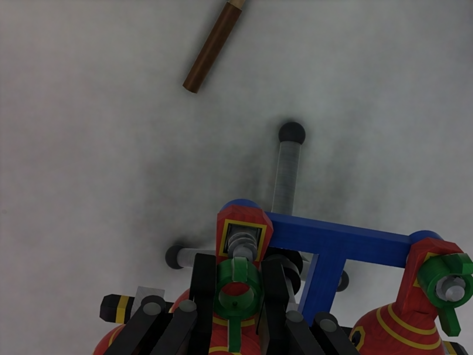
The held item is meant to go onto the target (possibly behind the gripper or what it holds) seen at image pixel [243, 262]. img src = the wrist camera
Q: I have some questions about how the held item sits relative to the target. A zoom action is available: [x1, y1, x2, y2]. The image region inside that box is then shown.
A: [180, 250, 280, 350]
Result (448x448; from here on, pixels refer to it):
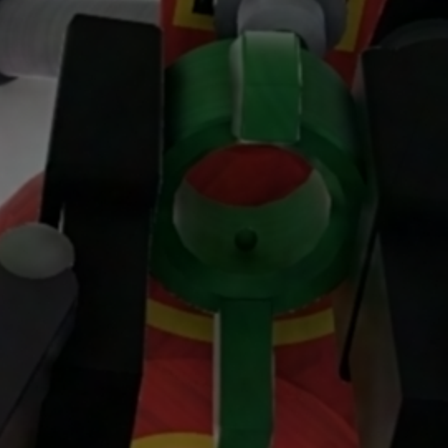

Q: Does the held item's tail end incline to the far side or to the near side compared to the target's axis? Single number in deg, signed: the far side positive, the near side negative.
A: -2

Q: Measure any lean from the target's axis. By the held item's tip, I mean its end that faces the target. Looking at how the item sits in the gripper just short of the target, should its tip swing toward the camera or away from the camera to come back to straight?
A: Its tip should swing 2° toward the camera.

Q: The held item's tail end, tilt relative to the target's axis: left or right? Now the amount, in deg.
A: 1° right

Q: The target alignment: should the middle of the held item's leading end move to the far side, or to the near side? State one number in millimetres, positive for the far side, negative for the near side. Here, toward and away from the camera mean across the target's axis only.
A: -4.9

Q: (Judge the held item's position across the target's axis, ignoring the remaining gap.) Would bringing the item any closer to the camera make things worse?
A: No
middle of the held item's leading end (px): (246, 134)
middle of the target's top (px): (282, 54)
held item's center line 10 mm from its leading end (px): (252, 211)
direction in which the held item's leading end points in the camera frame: [-0.04, -0.36, 0.93]
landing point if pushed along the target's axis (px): (245, 108)
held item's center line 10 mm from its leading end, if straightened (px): (250, 216)
